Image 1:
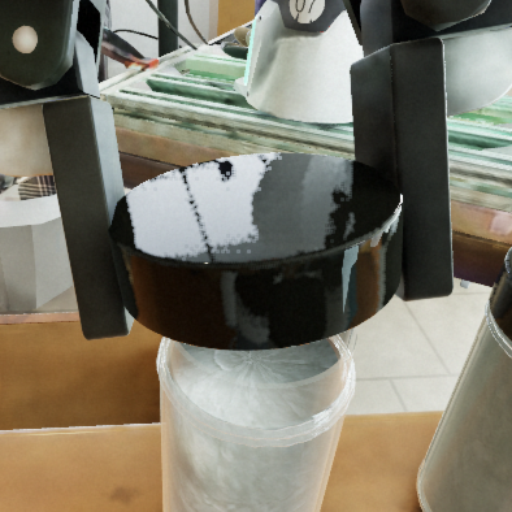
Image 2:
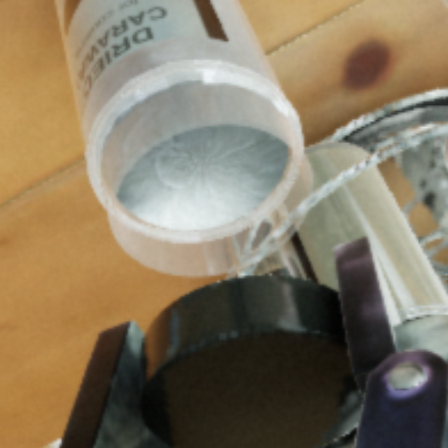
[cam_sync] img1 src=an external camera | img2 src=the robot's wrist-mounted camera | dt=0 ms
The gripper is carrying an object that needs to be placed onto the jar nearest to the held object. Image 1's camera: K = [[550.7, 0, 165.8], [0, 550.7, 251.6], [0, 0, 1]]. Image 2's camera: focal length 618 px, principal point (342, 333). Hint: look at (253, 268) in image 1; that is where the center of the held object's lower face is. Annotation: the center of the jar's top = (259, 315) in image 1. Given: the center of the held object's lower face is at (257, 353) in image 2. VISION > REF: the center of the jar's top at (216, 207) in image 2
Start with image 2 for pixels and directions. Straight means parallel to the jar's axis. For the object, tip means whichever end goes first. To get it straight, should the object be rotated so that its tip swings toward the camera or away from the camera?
Toward the camera
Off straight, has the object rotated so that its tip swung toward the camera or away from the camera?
Away from the camera
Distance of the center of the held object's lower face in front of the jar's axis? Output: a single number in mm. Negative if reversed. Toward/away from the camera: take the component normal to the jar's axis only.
-17
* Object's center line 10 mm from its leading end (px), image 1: (248, 212)
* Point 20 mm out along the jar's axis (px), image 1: (268, 236)
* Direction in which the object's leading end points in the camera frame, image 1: [0.15, 0.89, 0.44]
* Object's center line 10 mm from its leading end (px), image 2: (262, 395)
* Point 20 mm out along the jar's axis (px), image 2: (243, 285)
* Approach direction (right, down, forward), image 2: [-0.34, -0.79, 0.51]
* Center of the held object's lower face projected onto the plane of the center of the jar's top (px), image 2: (227, 263)
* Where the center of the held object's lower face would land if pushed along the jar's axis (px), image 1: (243, 372)
